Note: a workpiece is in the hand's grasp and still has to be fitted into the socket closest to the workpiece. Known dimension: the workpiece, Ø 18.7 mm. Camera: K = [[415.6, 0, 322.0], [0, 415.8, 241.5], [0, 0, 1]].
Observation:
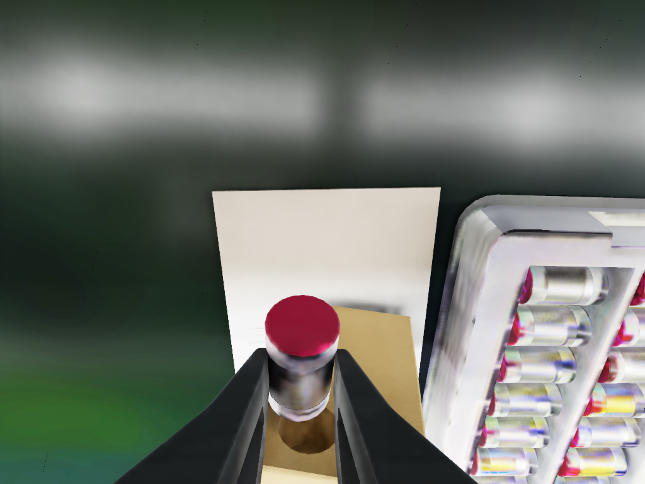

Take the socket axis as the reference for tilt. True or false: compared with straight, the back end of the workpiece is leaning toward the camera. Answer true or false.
true
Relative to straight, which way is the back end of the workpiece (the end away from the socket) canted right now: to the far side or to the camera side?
Camera side
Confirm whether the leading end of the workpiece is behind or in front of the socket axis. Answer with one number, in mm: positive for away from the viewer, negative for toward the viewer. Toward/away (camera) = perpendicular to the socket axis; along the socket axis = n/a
0
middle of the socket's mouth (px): (308, 426)
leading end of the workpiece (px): (298, 391)
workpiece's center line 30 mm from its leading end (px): (302, 331)
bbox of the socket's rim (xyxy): [278, 402, 339, 453]
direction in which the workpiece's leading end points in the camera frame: [-0.07, 0.75, 0.66]
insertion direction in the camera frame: [-0.08, 0.90, 0.43]
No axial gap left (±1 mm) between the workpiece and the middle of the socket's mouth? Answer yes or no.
no
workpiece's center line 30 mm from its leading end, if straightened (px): (305, 308)
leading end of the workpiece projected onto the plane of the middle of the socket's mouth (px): (295, 425)
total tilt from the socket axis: 16°
